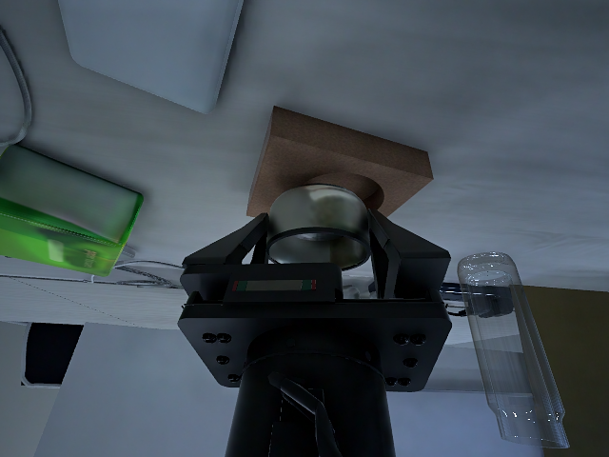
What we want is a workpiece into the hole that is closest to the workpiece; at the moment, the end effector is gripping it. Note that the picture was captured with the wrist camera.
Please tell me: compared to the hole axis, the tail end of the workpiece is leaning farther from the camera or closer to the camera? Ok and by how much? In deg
1° closer
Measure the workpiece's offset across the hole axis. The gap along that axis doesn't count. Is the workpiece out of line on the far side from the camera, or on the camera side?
On the camera side, 14 mm.
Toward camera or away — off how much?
14 mm toward the camera.
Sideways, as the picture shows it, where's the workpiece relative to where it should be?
Too far left
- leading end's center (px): [318, 208]
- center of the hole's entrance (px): [338, 201]
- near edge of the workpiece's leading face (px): [316, 181]
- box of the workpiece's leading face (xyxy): [275, 181, 361, 229]
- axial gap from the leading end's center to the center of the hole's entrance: 15 mm
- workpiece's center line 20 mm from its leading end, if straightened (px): [317, 232]
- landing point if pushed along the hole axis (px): [318, 191]
